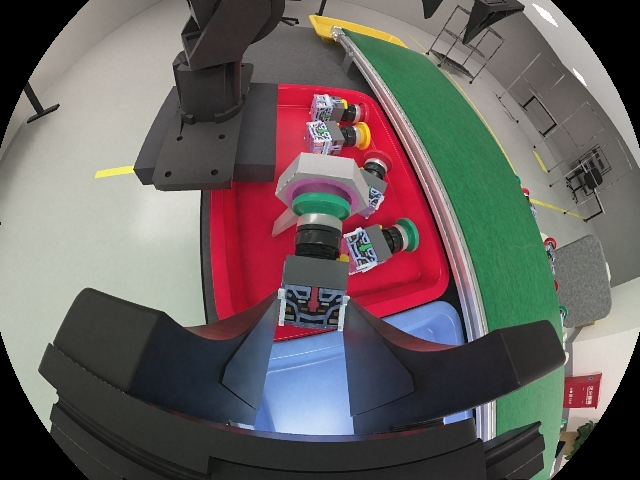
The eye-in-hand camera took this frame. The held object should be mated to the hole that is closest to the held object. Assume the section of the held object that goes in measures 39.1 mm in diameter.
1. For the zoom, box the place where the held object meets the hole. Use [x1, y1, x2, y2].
[220, 130, 490, 400]
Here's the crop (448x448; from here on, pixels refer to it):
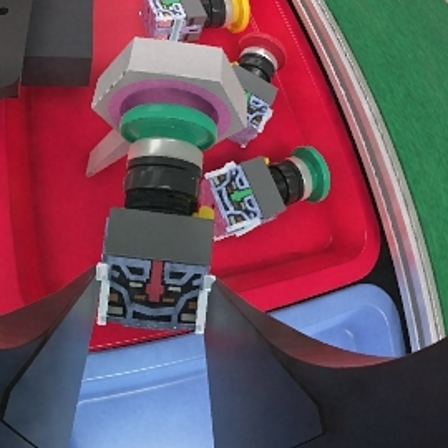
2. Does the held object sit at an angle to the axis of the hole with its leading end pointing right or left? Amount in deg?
left, 1°
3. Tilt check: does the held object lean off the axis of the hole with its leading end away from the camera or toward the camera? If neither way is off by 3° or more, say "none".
toward
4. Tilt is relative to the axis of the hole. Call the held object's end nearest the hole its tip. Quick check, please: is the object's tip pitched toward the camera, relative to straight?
Yes
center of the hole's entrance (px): [168, 117]
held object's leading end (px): [169, 119]
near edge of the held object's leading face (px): [172, 99]
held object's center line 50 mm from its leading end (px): [156, 243]
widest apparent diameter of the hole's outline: 99 px
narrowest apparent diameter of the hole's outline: 53 px
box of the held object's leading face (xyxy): [126, 99, 213, 136]
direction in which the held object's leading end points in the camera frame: [0.10, -0.96, 0.25]
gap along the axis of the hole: 3 mm
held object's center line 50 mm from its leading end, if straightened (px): [154, 240]
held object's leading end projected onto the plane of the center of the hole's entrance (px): [170, 113]
